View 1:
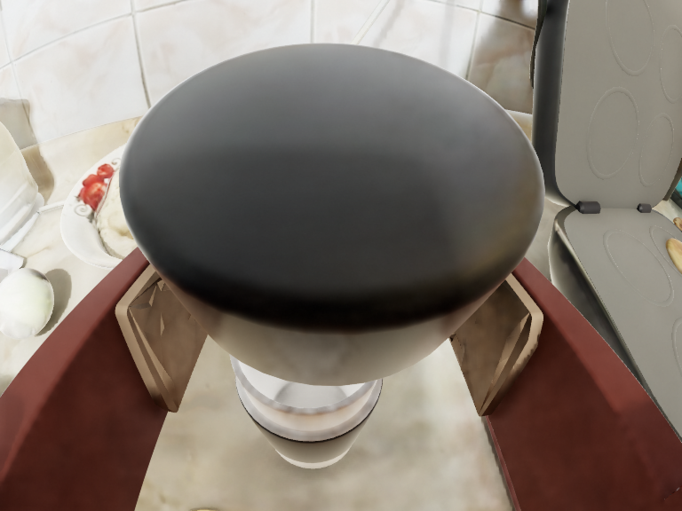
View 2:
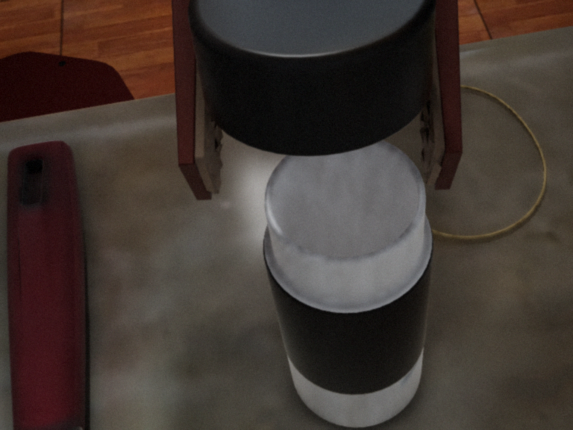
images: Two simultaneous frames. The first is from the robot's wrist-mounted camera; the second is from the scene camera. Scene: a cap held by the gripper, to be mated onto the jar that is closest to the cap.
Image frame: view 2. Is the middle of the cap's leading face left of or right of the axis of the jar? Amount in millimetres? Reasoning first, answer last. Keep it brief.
Lower end at [316, 83], jar at [344, 193]
Gap along the axis ≈ 38.7 mm
Pushed straight on, it lands at [325, 188]
Its miss has a component of 18.8 px left
Scale that way ≈ 3.87 px/mm
Offset = 18.8 / 3.87 = 4.9 mm
Final answer: 4.9 mm left
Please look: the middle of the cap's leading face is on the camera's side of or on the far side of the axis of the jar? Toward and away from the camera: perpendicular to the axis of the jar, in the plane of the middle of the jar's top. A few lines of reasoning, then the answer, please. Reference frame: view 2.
View 2: lower end at [316, 83], jar at [344, 193]
View 1: lower end at [329, 229], jar at [306, 336]
Let g be the gap along the axis, d the offset away from view 2's camera, and s the offset to the right in view 2
s ≈ -4.9 mm
In view 2 it looks 24.6 mm out along the axis: 0.6 g + 0.8 d + 0.02 s = 24.6
In view 1 it looks 16.9 mm out along the axis: 0.49 g - 0.87 d + 0.08 s = 16.9
Solving: g = 38.6 mm, d = 1.9 mm
Final answer: far side
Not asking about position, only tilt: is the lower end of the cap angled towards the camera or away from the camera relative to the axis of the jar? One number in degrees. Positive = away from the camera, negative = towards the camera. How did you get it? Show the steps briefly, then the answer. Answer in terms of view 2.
Lower end at [316, 83]
10 mm back along its center line: [314, 44]
If it were straight, that would be at [314, 49]
The difference has a component of 5.8 px away from the camera
At about 3.3 px/mm, that's 5.8 / 3.3 = 1.8 mm
Its top leans asin(1.8 / 10) = 10° that way, so its lower end points towards the camera
Final answer: -10
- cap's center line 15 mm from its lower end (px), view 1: [333, 156]
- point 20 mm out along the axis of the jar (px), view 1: [303, 289]
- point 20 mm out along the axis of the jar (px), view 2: [342, 143]
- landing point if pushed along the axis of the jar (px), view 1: [325, 343]
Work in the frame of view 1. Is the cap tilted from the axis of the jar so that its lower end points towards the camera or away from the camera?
away
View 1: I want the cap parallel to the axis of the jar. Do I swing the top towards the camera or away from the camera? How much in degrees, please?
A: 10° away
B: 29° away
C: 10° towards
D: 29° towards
A
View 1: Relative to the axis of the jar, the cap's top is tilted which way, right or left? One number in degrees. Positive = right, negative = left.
0
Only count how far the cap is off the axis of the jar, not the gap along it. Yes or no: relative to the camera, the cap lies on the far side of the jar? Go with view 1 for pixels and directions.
No
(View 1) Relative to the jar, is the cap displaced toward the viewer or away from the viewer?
Toward the viewer
